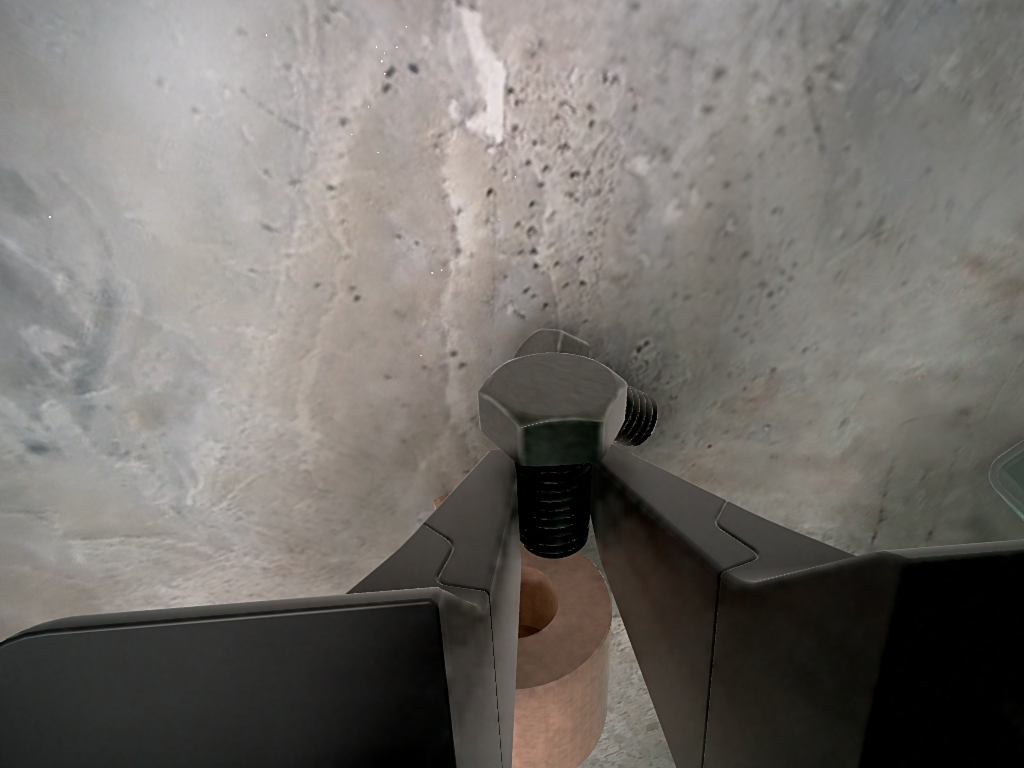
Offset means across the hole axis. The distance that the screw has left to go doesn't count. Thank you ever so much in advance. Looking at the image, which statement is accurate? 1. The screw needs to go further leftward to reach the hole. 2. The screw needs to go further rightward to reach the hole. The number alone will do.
1
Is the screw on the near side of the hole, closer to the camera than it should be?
Yes
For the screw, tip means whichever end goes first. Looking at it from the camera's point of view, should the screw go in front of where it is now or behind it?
behind
